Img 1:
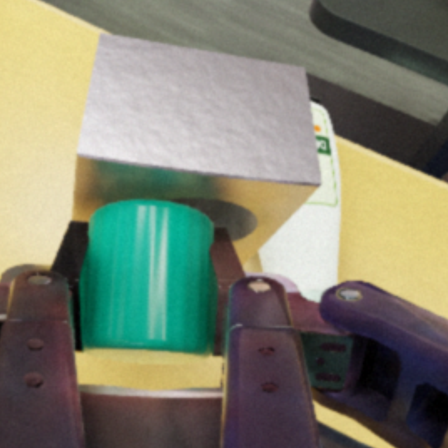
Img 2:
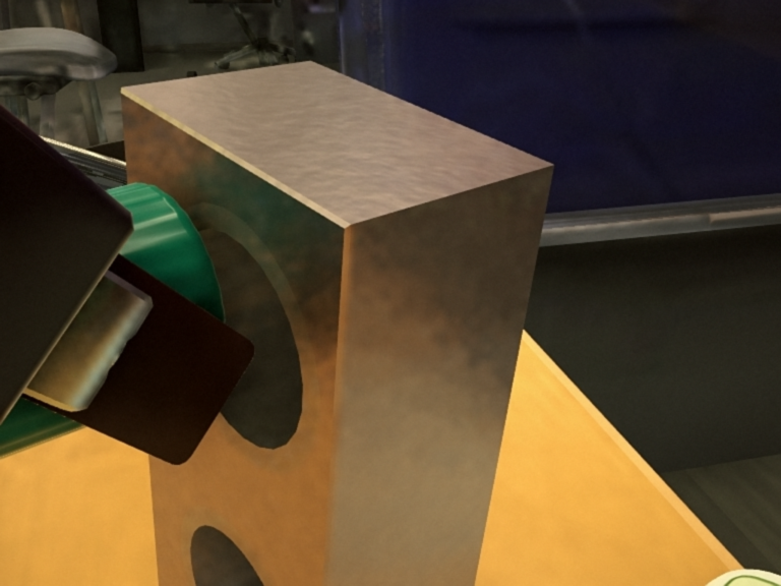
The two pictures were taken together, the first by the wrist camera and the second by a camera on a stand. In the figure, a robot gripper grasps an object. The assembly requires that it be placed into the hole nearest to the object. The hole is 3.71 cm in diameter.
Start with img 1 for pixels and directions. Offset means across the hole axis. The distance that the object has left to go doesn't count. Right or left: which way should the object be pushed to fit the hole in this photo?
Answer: It should be pushed to the right.
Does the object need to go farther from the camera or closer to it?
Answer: Farther from the camera, by 7.7 mm.
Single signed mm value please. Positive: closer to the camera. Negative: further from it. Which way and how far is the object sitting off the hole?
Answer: 7.7
